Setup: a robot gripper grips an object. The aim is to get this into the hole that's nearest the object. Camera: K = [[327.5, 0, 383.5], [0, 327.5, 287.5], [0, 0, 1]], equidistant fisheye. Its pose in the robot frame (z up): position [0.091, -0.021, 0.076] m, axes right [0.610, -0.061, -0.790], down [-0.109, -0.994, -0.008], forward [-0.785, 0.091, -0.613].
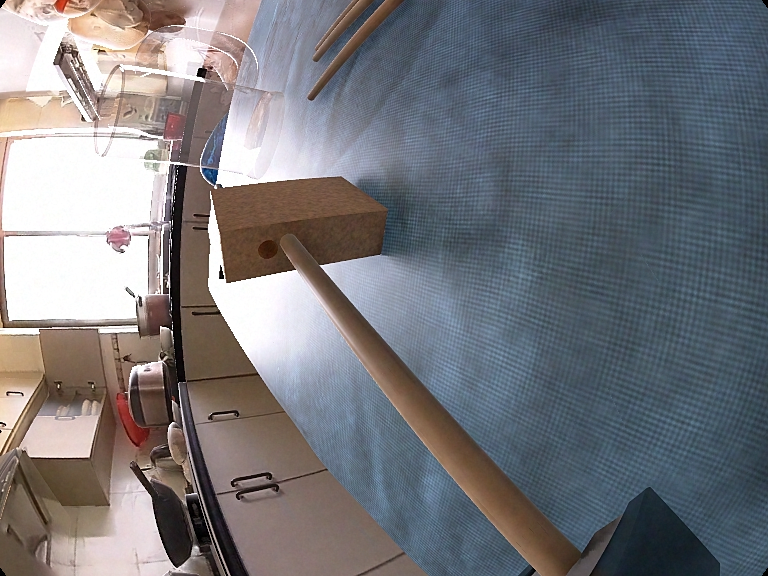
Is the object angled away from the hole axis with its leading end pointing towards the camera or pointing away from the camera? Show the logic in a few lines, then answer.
If it were straight, the object would be seen about 32° from end-on
It's seen about 34° from end-on
Its rear end leans 34 - 32 = 2° away from the camera, so its leading end points towards the camera
Answer: Towards
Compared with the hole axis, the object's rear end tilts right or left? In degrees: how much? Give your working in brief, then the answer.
Leading end at [287, 240]
50 mm back along its center line: [379, 359]
If it were straight, that would be at [368, 361]
The difference has a component of 11.2 px right
At about 5.3 px/mm, that's 11.2 / 5.3 = 2.1 mm
Its rear end leans asin(2.1 / 50) = 2° that way, so its leading end points left
Answer: Right, 2°
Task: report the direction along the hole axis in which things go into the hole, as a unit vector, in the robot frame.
[-0.77, 0.64, 0.00]
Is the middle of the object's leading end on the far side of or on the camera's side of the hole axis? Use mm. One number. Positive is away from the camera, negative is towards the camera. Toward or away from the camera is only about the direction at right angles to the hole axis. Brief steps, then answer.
Leading end at [287, 240], hole at [268, 249]
Gap along the axis ≈ 6.6 mm
Pushed straight in, it lands at [281, 231]
Its miss has a component of 9.0 px towards the camera
Scale that way ≈ 2.73 px/mm
Offset = 9.0 / 2.73 = 3.3 mm
Answer: -3.3
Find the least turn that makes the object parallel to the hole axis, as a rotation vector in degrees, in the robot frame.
[-2, -2, 0]
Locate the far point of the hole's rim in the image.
[272, 257]
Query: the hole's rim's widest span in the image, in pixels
21 px
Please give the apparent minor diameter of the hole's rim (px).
18 px
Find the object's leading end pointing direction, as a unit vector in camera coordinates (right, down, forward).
[-0.55, -0.55, 0.63]
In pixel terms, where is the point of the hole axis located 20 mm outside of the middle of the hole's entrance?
[285, 284]
